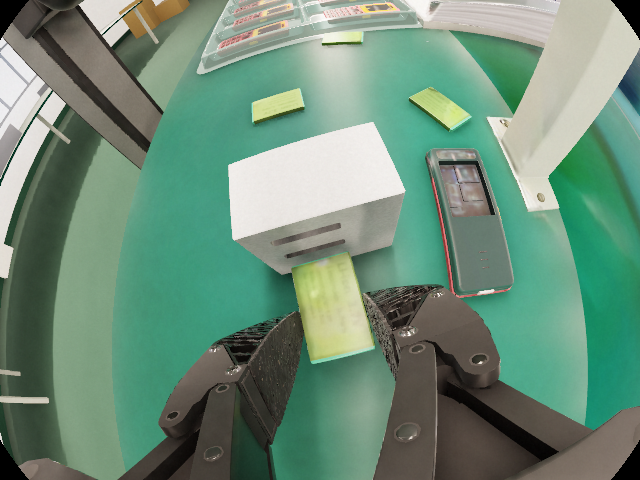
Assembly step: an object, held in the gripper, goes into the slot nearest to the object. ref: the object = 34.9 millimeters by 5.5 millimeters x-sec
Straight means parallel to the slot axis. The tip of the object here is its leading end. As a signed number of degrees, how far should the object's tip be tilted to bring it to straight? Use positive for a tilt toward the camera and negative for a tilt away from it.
+3.8°
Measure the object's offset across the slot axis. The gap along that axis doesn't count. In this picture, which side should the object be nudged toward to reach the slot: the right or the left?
It should be nudged toward the left.
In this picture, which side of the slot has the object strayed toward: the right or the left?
It has strayed toward the right.
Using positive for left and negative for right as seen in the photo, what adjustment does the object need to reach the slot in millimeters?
+2 mm
